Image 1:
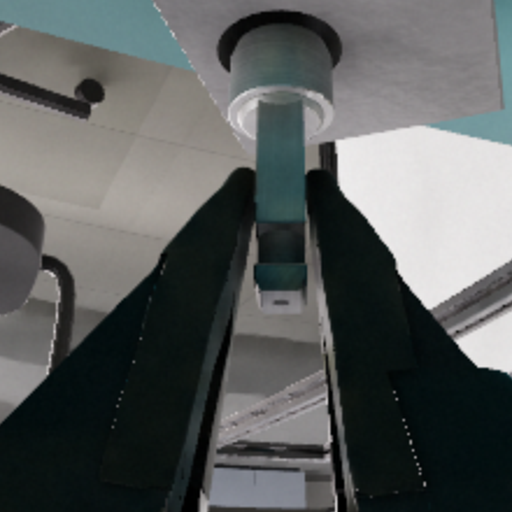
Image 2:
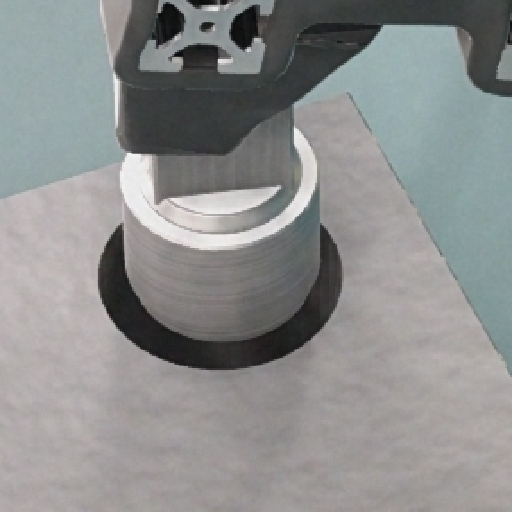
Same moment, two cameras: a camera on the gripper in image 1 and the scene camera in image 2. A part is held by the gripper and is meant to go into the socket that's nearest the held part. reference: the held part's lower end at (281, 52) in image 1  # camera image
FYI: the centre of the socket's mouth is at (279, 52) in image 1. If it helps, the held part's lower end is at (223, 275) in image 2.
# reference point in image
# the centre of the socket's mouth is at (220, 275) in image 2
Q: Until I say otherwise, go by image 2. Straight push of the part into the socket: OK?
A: Yes. It's lined up and straight, so push it straight in.
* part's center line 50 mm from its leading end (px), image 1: (281, 271)
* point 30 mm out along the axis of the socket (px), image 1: (281, 173)
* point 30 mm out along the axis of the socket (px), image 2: (217, 89)
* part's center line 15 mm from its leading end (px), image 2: (220, 183)
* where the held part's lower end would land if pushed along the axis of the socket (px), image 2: (223, 277)
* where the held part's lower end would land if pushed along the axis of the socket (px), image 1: (281, 51)
